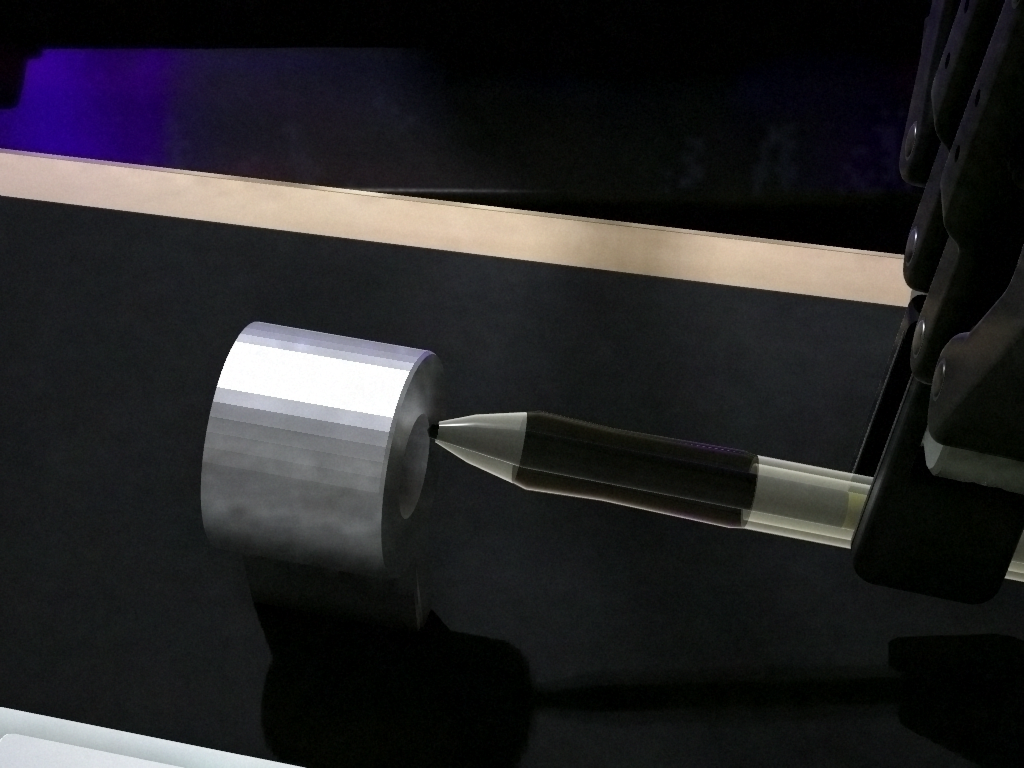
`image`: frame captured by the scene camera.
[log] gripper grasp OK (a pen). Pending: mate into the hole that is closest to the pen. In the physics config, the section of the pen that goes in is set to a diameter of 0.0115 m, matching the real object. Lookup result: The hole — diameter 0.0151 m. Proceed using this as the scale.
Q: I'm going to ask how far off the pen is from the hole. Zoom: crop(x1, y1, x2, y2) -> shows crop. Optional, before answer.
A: crop(340, 260, 670, 590)
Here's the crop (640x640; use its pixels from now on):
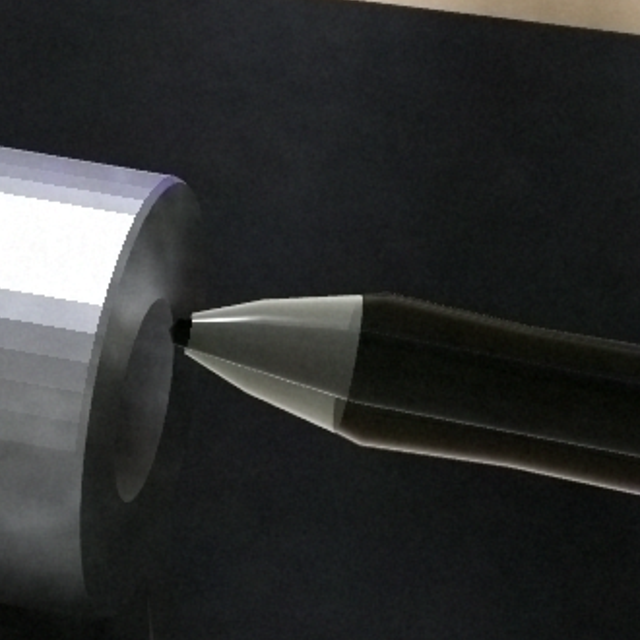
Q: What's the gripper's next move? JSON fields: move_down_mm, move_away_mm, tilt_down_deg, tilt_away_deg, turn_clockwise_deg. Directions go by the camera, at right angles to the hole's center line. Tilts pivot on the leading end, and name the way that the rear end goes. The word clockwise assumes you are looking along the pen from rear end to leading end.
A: {"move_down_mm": 5.3, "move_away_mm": -2.5, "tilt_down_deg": -1, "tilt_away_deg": -17, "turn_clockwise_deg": 0}
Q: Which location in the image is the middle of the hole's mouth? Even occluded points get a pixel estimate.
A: (144, 400)
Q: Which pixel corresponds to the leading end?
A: (168, 330)
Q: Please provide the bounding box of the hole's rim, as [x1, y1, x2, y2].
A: [114, 297, 173, 502]
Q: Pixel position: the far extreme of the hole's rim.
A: (167, 403)
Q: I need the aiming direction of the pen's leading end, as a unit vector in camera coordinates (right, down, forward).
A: [-0.98, -0.19, -0.09]
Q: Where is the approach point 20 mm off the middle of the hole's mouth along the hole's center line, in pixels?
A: (407, 446)
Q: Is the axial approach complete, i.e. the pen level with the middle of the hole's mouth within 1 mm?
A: Yes
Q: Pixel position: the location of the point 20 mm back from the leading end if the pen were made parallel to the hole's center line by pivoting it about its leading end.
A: (430, 376)
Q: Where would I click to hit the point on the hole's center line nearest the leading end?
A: (147, 400)
